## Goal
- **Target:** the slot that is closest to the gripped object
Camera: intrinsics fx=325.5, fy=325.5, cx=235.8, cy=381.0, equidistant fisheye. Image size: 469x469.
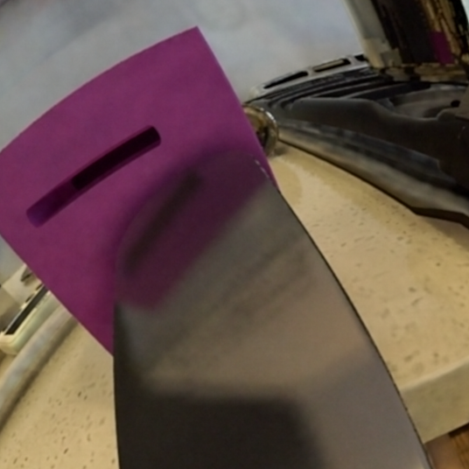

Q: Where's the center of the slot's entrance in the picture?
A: [88, 176]
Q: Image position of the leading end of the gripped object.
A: [174, 180]
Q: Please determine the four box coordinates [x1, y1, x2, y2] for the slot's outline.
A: [27, 125, 158, 228]
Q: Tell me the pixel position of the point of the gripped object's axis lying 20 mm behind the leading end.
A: [184, 240]
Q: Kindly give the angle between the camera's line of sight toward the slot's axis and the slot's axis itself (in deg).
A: 14 deg
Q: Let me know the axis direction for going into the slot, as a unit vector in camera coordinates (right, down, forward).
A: [-0.20, -0.70, 0.69]
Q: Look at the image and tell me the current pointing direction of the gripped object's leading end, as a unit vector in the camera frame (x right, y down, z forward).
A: [-0.21, -0.85, 0.48]
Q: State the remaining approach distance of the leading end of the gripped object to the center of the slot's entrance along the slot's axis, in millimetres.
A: Unclear from nearly end-on: about 2 to 13 mm. A side view would settle it.
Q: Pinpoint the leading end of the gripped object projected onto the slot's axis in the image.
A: [81, 182]
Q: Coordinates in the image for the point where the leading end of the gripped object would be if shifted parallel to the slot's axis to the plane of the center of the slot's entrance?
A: [173, 175]
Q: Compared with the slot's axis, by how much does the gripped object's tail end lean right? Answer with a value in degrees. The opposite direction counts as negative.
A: 1
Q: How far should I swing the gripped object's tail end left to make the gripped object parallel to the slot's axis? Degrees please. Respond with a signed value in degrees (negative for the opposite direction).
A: 1
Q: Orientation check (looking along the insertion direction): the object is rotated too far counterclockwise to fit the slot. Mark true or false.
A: True
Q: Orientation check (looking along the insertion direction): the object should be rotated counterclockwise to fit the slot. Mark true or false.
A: False
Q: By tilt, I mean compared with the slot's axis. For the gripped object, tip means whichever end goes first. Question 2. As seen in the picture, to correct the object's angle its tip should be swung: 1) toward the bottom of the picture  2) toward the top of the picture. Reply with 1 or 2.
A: 1
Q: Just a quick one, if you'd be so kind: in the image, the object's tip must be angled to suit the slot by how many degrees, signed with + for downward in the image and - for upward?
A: +15°
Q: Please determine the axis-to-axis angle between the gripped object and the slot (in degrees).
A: 15 deg
